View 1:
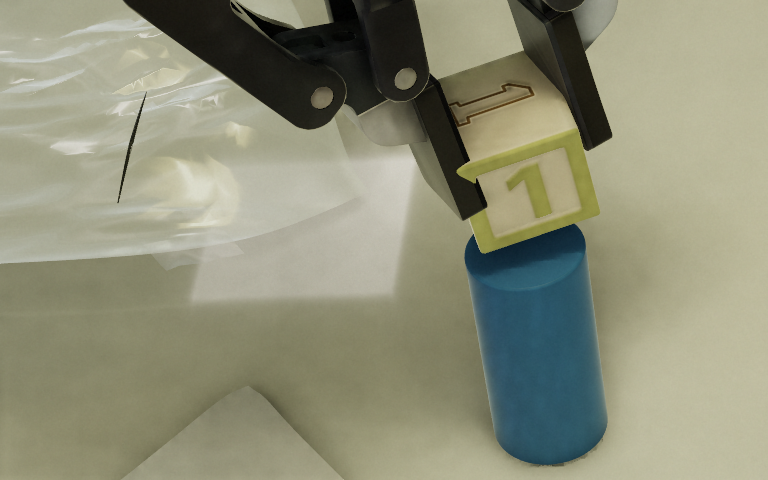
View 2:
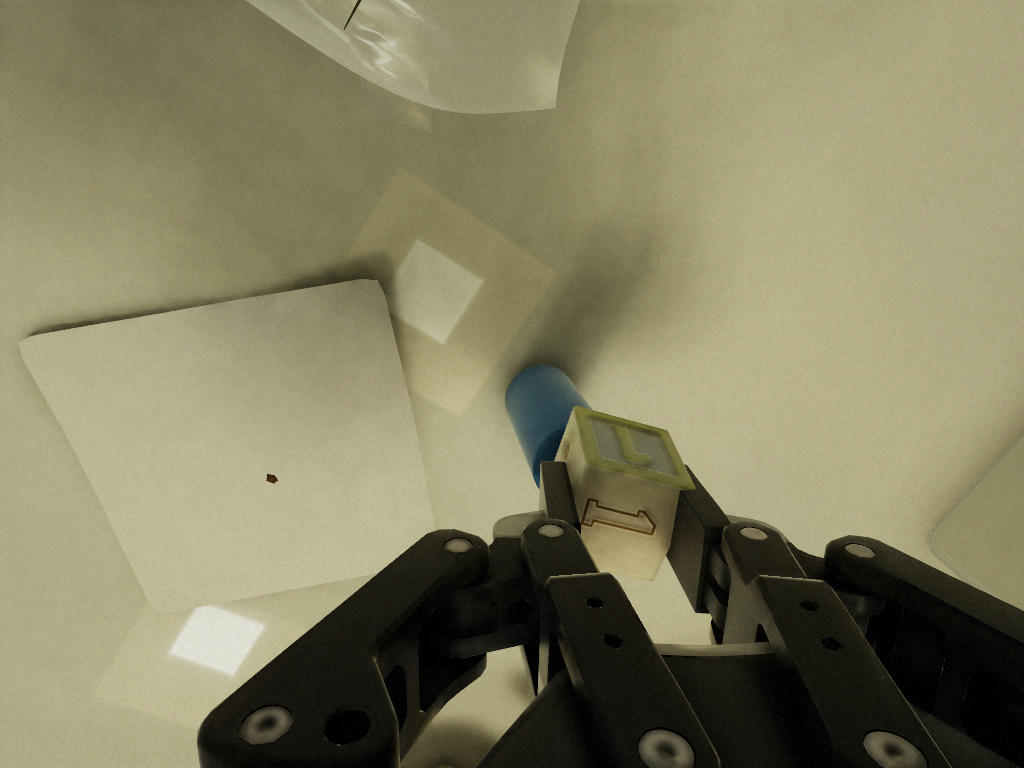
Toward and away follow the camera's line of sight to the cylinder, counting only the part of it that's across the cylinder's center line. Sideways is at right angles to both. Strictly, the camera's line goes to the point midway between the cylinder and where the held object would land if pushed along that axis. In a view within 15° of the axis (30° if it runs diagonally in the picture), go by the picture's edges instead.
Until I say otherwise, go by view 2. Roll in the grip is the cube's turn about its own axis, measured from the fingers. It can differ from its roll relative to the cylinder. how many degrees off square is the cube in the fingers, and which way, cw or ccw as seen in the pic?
14° cw

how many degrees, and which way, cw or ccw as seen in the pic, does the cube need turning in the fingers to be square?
14° ccw

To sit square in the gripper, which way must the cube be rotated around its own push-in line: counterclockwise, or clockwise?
It must be rotated counterclockwise, by 14 degrees.

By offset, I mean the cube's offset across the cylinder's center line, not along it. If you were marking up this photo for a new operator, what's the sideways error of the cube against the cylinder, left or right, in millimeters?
Right, 7.7 mm

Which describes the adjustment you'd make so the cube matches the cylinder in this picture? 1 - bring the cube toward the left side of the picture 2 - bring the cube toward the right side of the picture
1

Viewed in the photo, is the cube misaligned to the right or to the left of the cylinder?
Right

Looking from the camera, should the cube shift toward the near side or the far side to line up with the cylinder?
Far side

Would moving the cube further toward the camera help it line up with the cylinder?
No

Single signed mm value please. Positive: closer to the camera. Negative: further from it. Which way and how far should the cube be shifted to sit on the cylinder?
-3.1

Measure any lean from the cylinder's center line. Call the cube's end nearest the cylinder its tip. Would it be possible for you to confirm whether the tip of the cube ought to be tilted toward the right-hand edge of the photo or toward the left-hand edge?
It ought to be tilted toward the left-hand edge.

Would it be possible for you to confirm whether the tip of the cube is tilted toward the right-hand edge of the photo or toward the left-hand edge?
It is tilted toward the right-hand edge.

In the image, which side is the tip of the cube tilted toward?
Right
